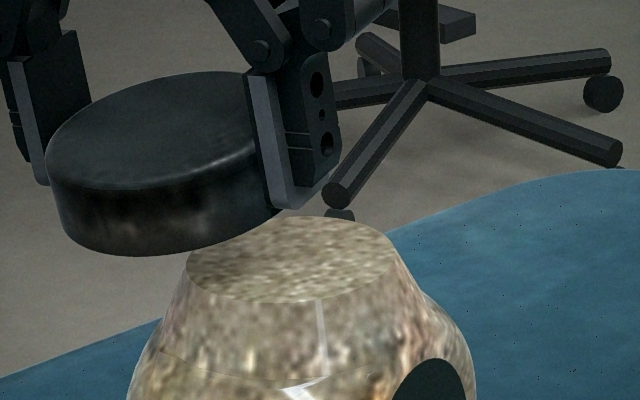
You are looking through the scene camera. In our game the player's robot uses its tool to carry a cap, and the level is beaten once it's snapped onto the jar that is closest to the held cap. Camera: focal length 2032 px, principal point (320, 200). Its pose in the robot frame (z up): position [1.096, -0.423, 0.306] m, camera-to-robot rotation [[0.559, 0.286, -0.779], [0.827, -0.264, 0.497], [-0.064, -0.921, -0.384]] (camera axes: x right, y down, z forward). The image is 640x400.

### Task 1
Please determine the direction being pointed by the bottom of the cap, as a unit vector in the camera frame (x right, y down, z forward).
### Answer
[0.18, 0.86, 0.47]

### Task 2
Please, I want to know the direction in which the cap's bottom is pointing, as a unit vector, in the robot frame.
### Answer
[-0.02, 0.16, -0.99]

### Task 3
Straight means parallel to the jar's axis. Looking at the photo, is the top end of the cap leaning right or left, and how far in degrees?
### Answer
Left, 7°

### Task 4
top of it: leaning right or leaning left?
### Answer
left

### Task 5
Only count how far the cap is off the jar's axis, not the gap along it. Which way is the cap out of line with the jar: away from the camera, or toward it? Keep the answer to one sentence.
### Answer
It is out of line away from the camera.

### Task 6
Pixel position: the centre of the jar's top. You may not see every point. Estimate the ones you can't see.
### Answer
(290, 257)

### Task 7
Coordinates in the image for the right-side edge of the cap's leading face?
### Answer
(307, 166)

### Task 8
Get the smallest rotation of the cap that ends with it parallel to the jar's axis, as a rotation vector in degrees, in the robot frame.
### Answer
[-9, -1, 0]

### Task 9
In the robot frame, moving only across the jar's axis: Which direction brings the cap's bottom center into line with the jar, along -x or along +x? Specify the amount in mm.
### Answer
+x, 23.6 mm

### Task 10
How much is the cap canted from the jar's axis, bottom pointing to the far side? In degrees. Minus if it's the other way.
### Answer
5

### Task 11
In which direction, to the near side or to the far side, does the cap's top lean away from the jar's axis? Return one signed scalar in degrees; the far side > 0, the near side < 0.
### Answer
-5

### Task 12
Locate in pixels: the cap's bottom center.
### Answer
(184, 191)

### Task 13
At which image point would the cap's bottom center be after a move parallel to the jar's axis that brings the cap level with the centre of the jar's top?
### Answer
(189, 247)

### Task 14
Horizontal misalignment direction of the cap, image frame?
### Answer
left

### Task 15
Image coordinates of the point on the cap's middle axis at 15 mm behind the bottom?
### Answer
(171, 140)

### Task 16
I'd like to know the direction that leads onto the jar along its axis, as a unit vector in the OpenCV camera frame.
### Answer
[0.06, 0.92, 0.38]

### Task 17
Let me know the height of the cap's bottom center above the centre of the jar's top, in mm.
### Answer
15.9 mm

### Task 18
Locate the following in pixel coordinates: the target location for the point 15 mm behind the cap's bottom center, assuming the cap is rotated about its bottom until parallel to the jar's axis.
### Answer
(178, 137)

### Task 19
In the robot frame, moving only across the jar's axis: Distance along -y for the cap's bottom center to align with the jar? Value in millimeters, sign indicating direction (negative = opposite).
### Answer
-16.2

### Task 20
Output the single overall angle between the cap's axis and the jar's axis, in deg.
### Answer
9 degrees
